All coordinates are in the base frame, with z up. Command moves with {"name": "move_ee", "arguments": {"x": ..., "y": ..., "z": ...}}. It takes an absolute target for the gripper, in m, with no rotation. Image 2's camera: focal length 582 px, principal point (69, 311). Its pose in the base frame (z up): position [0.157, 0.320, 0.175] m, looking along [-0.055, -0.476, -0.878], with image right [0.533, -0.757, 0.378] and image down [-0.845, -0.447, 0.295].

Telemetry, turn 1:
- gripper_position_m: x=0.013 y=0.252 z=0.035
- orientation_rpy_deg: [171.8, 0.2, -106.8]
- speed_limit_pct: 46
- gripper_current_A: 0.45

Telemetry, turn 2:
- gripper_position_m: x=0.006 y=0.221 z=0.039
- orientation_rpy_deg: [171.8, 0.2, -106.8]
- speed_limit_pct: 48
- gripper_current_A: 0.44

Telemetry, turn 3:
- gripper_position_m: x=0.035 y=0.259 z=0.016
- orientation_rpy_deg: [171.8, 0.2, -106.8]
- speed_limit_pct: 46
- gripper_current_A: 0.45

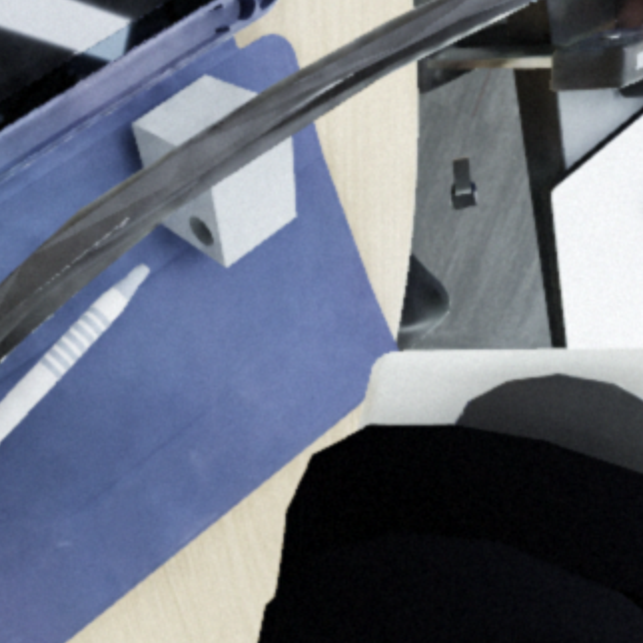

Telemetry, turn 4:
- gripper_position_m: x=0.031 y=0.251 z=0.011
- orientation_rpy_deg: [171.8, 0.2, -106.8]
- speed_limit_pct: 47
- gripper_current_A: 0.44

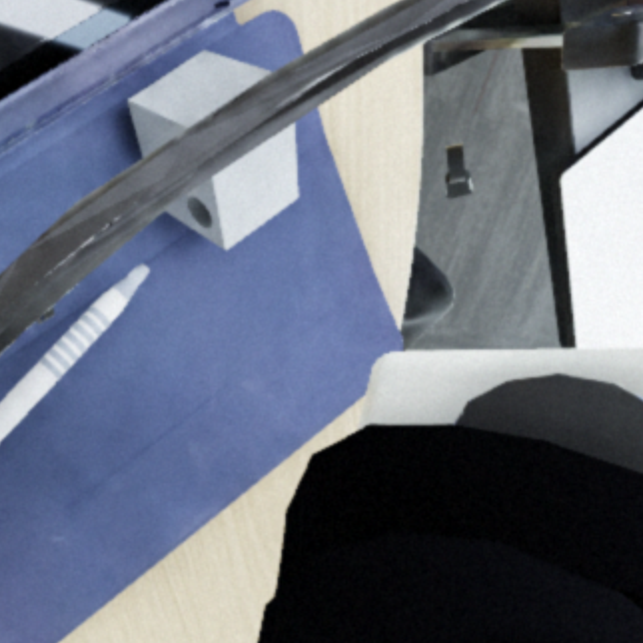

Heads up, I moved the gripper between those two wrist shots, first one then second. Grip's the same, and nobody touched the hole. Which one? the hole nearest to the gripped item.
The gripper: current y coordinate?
0.251 m
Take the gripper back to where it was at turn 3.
{"name": "move_ee", "arguments": {"x": 0.035, "y": 0.259, "z": 0.016}}
